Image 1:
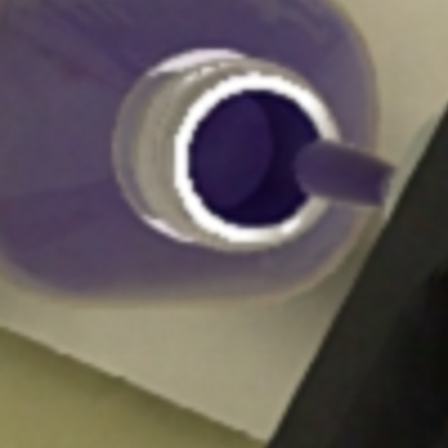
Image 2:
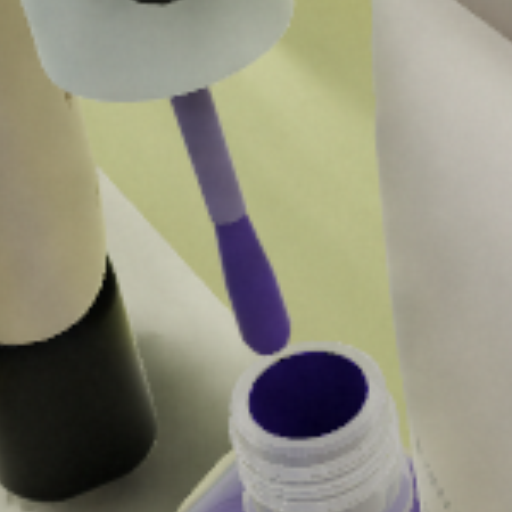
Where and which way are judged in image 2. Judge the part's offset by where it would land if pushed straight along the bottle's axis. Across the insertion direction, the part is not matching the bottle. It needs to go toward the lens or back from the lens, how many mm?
Toward the lens, 2 mm.
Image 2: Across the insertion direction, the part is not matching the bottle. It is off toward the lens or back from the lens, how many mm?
Back from the lens, 2 mm.
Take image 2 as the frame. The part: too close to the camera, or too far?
Too far
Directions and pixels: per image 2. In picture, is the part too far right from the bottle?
No
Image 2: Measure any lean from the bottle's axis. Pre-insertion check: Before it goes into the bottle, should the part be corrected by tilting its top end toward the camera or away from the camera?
Its top end should be tilted 8° toward the camera.
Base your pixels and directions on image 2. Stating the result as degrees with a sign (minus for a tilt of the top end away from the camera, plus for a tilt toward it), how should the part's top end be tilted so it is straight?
+8°
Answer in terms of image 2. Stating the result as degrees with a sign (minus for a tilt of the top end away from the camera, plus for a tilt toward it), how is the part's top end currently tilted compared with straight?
-8°
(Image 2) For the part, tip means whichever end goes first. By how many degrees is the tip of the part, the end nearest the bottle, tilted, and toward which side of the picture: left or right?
4° to the right
